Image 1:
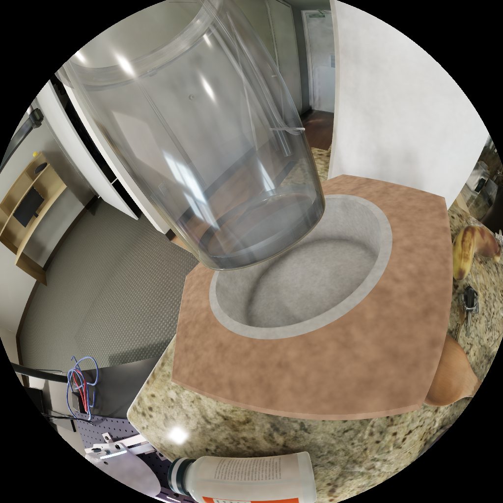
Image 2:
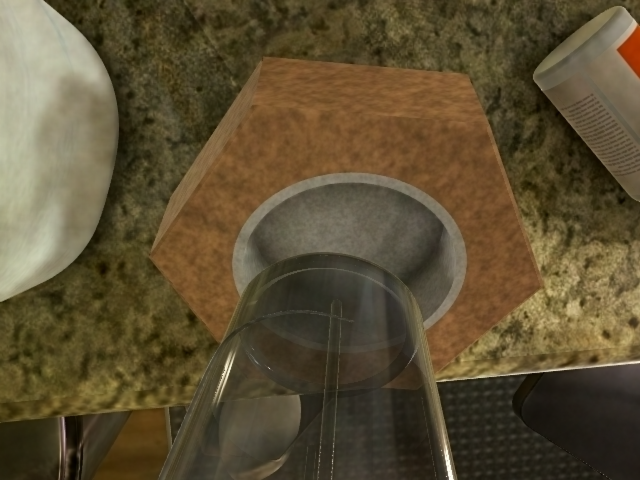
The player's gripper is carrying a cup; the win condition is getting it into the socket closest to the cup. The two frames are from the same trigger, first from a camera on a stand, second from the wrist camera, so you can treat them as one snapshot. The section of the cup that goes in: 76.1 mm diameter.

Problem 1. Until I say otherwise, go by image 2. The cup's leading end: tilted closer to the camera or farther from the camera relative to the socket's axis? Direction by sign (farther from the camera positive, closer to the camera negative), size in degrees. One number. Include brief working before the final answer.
Leading end at (328, 323)
50 mm back along its center line: (319, 428)
If it were straight, that would be at (328, 433)
The difference has a component of 4.8 px closer to the camera
At about 1.9 px/mm, that's 4.8 / 1.9 = 2.5 mm
Its back end leans asin(2.5 / 50) = 3° that way, so its leading end points farther from the camera
So: +3
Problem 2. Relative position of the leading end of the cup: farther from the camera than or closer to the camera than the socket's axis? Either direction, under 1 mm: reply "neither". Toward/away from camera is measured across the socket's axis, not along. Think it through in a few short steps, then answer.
Image 2: leading end at (328, 323), socket at (348, 272)
Image 1: leading end at (260, 226), socket at (288, 245)
Let g be the gap along the axis, d the offset away from image 2's camera, and s the offset to the right in image 2
s ≈ -8.0 mm
In image 2 it looks 19.3 mm out along the axis: 0.65 g + 0.76 d + 0.02 s = 19.3
In image 1 it looks -8.2 mm across the axis (right is positive): -0.7 d - 0.72 s = -8.2
Solving: g = 6.6 mm, d = 19.9 mm
So: Farther
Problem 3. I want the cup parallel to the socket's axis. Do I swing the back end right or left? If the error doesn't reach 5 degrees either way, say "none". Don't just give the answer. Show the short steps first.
Leading end at (328, 323)
50 mm back along its center line: (319, 428)
If it were straight, that would be at (328, 433)
The difference has a component of 9.0 px left
At about 3.1 px/mm, that's 9.0 / 3.1 = 2.9 mm
Its back end leans asin(2.9 / 50) = 3° that way, so its leading end points right
So: none
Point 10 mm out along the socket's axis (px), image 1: (278, 227)
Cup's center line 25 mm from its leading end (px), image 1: (237, 184)
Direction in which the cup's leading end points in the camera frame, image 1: [0.45, 0.76, 0.47]
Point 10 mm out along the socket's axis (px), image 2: (349, 290)
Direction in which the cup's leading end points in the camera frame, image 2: [0.07, -0.56, 0.82]
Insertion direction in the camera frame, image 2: [0.01, -0.61, 0.80]
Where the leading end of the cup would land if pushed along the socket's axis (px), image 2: (328, 311)
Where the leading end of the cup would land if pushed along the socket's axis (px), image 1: (266, 235)
